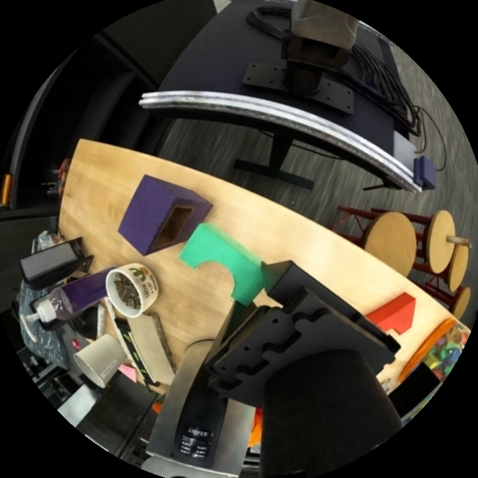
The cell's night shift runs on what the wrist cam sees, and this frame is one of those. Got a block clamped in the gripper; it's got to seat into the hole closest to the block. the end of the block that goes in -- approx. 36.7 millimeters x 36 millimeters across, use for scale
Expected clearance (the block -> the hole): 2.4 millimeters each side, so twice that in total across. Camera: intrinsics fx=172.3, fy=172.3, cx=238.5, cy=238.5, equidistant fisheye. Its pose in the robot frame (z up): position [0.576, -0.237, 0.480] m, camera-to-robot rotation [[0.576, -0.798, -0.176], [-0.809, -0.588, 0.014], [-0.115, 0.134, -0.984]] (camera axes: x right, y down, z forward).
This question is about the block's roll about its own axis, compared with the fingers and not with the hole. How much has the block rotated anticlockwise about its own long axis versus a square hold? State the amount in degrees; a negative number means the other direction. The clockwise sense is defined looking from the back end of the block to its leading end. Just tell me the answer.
-1

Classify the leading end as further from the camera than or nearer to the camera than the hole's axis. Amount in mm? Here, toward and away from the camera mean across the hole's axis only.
Hard to tell from this view: probably between 4.0 mm nearer and 8.0 mm further. I'd look again from closer, or from another side.

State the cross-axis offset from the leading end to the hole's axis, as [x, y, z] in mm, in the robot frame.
[-2.1, 0.0, 4.2]

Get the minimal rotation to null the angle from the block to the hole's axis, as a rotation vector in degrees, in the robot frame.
[0, 0, 0]

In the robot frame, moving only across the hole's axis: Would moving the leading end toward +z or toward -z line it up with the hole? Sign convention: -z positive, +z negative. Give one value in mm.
-4.2

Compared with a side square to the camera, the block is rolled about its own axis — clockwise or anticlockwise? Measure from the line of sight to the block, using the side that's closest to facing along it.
Anticlockwise

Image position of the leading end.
[195, 238]

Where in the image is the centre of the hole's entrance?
[174, 226]

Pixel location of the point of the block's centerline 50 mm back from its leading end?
[238, 270]

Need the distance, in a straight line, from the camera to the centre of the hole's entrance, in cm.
16.8 cm

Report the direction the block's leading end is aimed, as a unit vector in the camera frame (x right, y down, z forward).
[-0.81, -0.59, 0.02]

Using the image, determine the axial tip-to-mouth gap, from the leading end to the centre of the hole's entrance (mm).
23.2 mm

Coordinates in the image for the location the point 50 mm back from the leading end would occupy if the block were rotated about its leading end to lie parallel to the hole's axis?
[238, 270]

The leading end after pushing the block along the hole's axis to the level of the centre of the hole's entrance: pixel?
[177, 224]

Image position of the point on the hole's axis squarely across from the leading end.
[192, 240]
